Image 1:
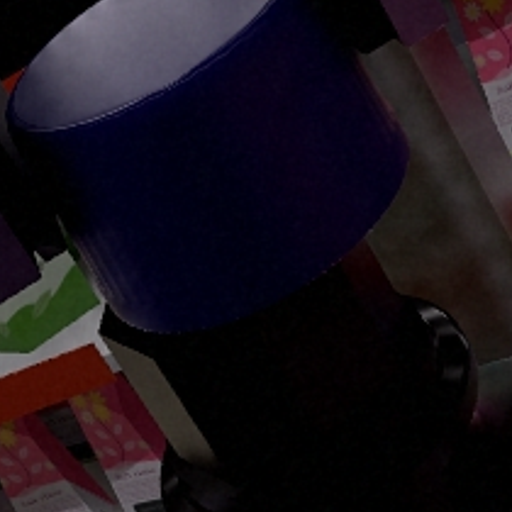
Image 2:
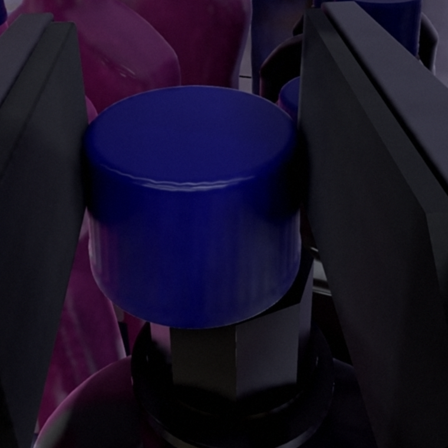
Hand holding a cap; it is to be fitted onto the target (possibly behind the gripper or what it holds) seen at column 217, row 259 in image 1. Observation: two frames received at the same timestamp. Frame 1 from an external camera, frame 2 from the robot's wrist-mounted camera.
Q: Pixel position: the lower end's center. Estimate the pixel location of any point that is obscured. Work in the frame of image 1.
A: (256, 213)
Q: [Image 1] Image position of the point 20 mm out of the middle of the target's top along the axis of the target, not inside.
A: (101, 70)
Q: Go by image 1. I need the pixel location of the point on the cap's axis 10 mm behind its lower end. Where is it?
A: (199, 119)
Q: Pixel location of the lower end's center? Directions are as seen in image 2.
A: (194, 248)
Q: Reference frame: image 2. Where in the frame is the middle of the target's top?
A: (229, 259)
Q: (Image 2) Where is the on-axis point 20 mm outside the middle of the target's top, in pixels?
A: (227, 130)
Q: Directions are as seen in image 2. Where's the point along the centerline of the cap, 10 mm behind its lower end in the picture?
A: (192, 187)
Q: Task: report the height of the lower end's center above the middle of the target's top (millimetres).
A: 1.9
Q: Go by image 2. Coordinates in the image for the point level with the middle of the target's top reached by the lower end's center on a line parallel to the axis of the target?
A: (195, 259)
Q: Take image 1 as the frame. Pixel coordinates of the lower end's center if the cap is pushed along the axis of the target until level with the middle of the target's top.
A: (266, 230)
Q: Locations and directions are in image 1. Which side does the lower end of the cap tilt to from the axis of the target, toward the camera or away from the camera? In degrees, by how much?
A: 1° toward
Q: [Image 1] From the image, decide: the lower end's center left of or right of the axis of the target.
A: Right
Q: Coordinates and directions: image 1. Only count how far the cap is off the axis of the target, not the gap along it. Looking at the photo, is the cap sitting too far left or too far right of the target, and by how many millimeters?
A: Too far right, 4.8 mm
